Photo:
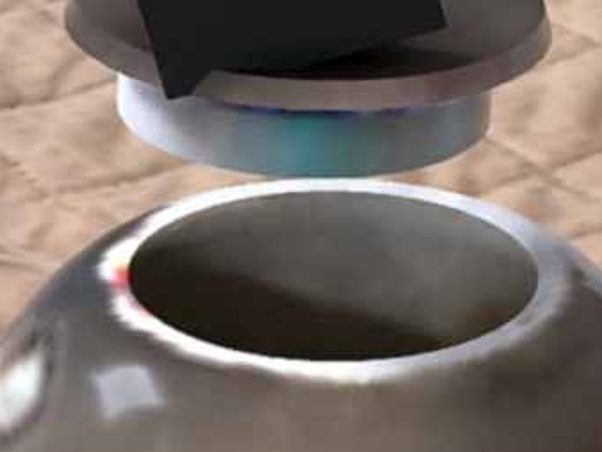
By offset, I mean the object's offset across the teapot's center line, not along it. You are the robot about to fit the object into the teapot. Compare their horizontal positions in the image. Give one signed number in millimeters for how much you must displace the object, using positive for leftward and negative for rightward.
-2.9 mm
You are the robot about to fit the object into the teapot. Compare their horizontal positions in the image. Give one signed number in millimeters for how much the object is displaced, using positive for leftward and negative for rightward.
+2.9 mm
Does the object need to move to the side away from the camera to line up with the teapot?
Yes
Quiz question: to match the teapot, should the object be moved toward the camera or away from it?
Away from it
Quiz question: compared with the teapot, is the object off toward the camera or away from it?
Toward it
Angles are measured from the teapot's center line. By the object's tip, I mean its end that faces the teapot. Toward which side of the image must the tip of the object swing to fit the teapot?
Right
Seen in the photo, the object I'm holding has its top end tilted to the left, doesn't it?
No
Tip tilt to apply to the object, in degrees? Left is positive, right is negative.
-1.9°
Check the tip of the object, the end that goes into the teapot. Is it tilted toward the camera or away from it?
Toward the camera
